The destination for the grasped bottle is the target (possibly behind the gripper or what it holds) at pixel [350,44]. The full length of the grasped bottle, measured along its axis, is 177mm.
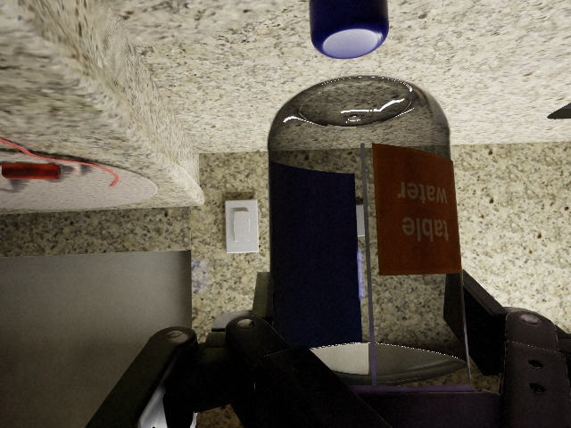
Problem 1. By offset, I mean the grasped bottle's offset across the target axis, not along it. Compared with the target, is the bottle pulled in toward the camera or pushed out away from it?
Pushed out
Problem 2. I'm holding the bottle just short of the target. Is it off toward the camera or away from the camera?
It's off away from the camera.
